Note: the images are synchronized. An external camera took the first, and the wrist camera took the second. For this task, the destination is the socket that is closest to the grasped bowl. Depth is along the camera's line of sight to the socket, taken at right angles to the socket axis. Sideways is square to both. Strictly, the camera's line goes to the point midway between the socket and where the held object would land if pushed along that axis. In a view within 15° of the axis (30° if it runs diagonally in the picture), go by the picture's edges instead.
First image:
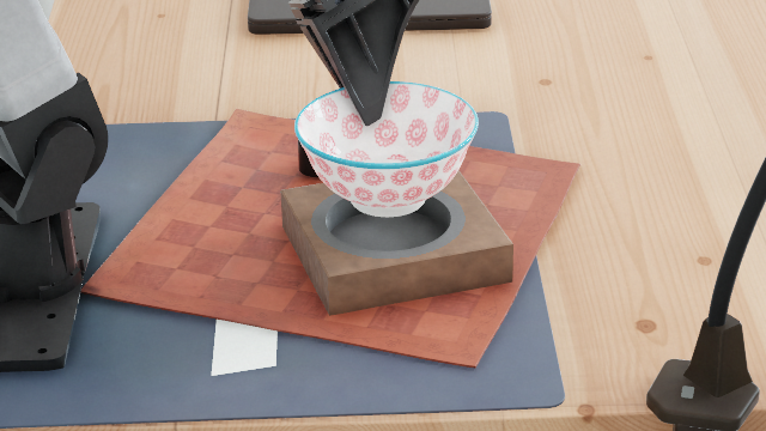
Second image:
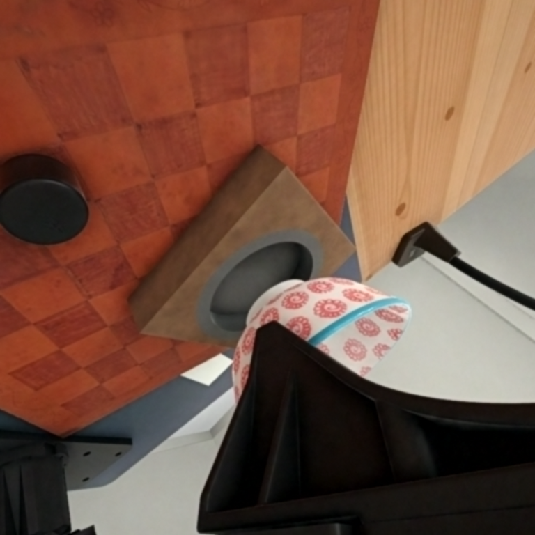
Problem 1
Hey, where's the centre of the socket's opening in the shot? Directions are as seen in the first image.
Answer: (388, 218)

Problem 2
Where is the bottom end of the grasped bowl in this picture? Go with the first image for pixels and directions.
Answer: (388, 199)

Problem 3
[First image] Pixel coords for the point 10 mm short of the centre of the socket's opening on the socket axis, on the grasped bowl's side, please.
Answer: (388, 205)

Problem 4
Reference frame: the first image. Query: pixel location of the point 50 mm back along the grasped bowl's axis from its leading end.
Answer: (386, 132)

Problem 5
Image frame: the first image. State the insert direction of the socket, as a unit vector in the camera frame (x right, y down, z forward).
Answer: [0.02, 0.87, 0.50]

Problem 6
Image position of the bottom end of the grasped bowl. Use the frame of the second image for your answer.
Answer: (277, 306)

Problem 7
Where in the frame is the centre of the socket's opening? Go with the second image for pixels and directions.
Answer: (265, 290)

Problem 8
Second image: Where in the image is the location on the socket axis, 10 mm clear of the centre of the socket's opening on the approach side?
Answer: (272, 299)

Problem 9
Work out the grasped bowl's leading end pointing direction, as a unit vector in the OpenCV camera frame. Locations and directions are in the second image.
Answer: [-0.51, -0.63, 0.59]

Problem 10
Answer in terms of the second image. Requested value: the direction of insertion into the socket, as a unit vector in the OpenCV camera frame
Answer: [-0.52, -0.62, 0.59]

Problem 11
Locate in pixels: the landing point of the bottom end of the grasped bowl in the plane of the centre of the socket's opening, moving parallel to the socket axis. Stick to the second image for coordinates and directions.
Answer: (266, 291)

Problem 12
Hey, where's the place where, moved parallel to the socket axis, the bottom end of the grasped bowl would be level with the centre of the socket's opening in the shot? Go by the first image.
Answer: (388, 219)
